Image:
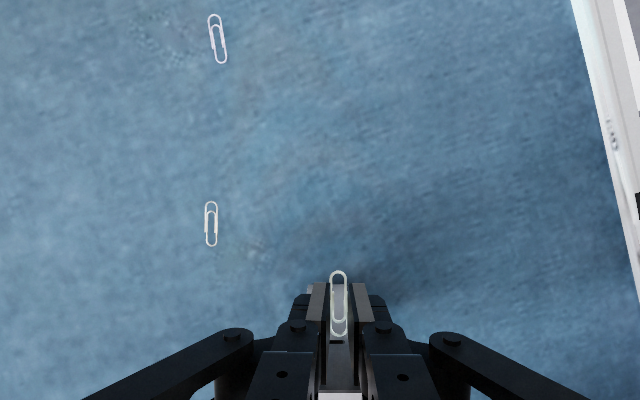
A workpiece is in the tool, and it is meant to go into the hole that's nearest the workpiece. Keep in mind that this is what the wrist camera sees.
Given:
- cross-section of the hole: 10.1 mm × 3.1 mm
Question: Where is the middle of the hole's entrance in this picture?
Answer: (331, 342)

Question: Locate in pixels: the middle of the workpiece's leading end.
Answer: (339, 336)

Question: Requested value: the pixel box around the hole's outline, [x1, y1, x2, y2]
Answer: [319, 340, 343, 343]

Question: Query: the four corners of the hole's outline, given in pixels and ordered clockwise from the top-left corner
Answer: (319, 340), (342, 340), (343, 343), (319, 343)

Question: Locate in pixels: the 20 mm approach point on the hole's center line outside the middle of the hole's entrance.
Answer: (330, 296)

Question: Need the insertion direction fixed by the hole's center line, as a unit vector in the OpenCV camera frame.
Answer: [0.01, 1.00, 0.09]

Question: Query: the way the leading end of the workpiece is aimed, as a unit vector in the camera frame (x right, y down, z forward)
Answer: [0.00, 0.99, 0.11]

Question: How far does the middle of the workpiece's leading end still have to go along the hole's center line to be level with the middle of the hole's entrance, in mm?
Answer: 2 mm

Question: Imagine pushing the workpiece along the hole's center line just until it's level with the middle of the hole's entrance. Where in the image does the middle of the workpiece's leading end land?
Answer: (339, 341)

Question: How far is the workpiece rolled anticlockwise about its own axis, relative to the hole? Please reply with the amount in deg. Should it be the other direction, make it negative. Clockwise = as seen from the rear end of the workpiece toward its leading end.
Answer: 4.4

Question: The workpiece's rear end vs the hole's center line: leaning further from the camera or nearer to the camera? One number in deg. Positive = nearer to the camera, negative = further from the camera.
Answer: 1.0

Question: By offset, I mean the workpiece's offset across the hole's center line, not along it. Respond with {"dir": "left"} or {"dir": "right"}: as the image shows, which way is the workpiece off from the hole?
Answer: {"dir": "right"}

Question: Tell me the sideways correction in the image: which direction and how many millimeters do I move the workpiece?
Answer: Left, 3 mm
